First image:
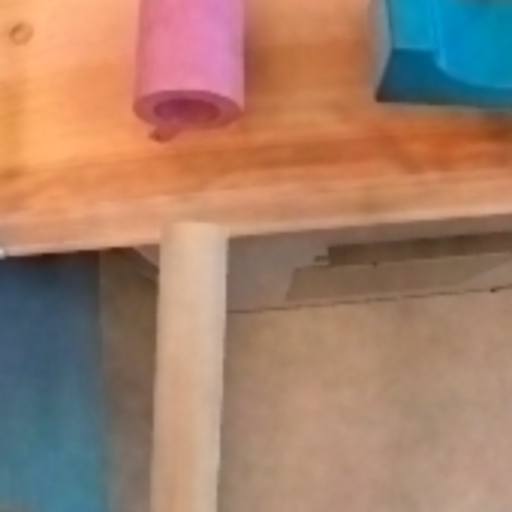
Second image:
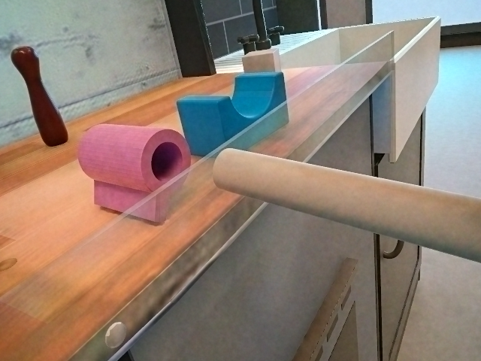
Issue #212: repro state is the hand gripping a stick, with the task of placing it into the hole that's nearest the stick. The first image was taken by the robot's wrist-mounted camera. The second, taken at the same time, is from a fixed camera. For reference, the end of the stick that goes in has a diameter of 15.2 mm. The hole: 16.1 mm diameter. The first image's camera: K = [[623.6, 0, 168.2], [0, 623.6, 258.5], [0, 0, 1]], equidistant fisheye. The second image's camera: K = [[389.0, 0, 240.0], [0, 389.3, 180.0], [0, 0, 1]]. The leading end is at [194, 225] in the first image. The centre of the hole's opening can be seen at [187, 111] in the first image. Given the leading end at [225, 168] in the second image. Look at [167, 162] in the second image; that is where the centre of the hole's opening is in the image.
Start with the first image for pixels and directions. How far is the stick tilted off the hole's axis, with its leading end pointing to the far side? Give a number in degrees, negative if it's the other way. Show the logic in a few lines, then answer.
If it were straight, the stick would be seen about 78° from end-on
It's seen about 82° from end-on
Its tail end leans 82 - 78 = 4° to the far side, so its leading end points to the near side
Answer: -4

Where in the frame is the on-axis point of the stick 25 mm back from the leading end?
[189, 336]

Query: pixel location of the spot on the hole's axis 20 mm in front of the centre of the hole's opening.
[184, 192]

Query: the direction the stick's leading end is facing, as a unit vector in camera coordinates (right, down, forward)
[0.04, -1.00, 0.08]

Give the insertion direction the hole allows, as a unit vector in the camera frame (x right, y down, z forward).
[0.04, -0.99, 0.16]

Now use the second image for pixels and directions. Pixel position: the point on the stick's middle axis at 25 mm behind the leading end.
[286, 183]

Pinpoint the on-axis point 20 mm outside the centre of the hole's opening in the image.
[205, 167]

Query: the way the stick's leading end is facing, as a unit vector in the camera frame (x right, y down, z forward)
[-0.79, -0.20, 0.58]

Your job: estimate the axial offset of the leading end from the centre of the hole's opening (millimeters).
27.6

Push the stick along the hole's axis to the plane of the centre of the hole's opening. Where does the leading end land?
[172, 161]

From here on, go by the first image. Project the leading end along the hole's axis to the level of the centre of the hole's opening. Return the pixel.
[197, 112]
